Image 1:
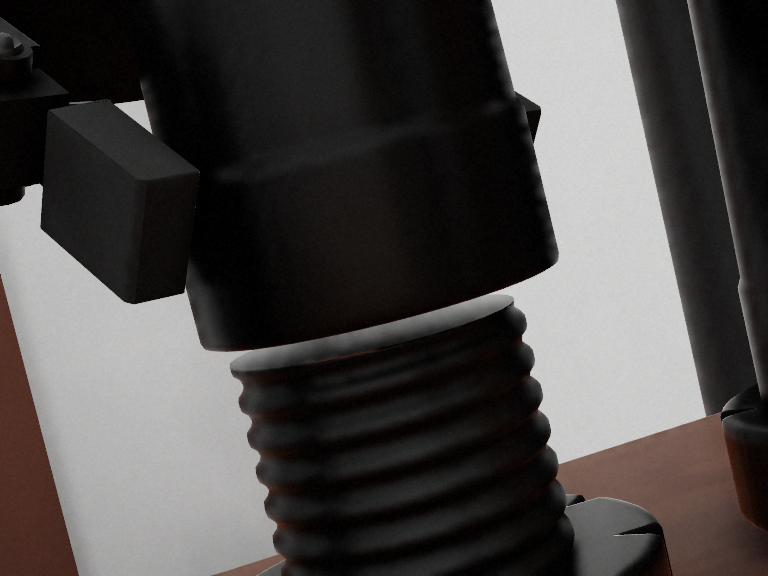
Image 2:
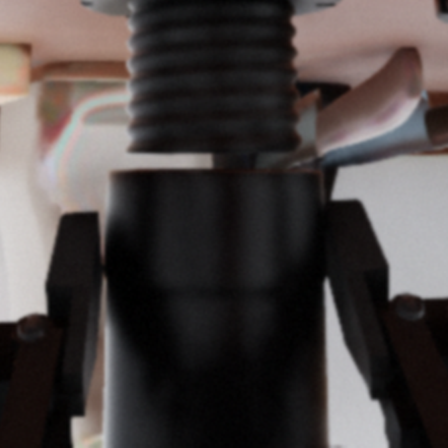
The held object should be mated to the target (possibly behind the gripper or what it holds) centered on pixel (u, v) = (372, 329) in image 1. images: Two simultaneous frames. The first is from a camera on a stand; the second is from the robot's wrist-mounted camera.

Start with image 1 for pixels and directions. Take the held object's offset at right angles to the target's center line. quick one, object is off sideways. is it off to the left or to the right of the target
to the right
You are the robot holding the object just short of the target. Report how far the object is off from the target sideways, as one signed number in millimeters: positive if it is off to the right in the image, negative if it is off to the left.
+2 mm
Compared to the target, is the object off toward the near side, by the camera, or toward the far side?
Toward the near side, 1 mm.
